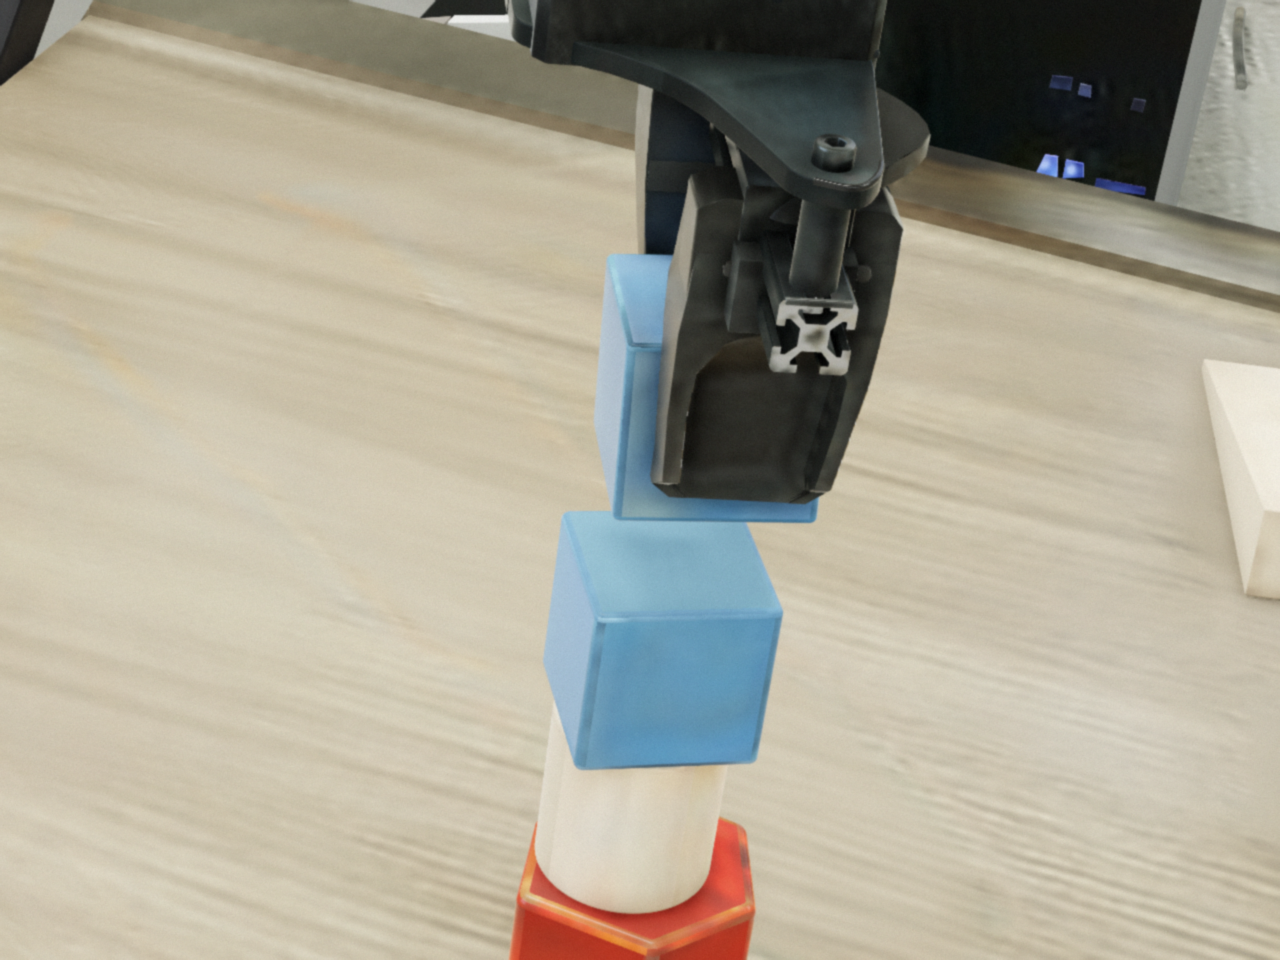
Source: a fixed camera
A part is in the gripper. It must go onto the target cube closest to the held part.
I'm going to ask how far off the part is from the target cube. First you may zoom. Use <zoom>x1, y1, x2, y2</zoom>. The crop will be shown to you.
<zoom>480, 300, 900, 720</zoom>
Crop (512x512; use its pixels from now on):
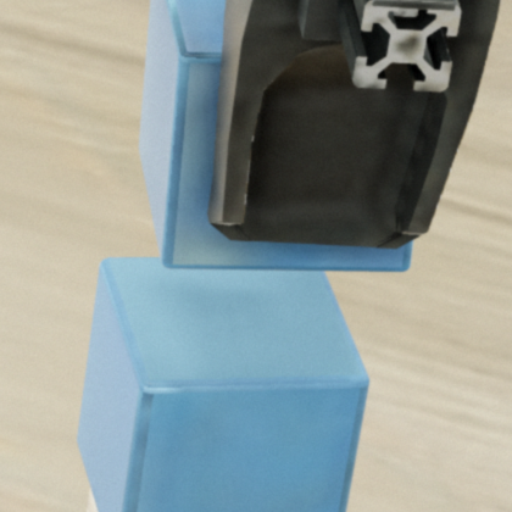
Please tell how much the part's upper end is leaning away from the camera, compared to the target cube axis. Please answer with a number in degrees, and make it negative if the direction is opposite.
3
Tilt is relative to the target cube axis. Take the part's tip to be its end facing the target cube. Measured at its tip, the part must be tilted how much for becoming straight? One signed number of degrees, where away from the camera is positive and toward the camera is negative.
+3°
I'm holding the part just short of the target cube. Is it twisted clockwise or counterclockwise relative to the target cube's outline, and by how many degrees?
Clockwise, 7 degrees.
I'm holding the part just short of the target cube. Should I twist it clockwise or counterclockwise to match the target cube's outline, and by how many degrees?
Counterclockwise, 7 degrees.
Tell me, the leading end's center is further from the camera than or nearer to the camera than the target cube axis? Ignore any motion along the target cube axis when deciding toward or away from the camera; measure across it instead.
nearer
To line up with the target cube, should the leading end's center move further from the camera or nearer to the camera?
further
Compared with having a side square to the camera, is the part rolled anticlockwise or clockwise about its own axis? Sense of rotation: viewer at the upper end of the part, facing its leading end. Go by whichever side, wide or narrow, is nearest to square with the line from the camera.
anticlockwise
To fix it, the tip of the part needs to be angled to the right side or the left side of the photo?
It needs to be angled to the left side.
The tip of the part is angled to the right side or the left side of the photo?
It is angled to the right side.
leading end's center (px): [271, 210]
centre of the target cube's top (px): [233, 316]
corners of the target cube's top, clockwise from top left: [97, 253], [320, 249], [374, 380], [141, 387]
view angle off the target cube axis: 56 degrees
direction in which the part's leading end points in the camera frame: [-0.08, 0.86, 0.50]
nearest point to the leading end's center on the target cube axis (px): [252, 193]
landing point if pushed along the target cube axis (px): [251, 333]
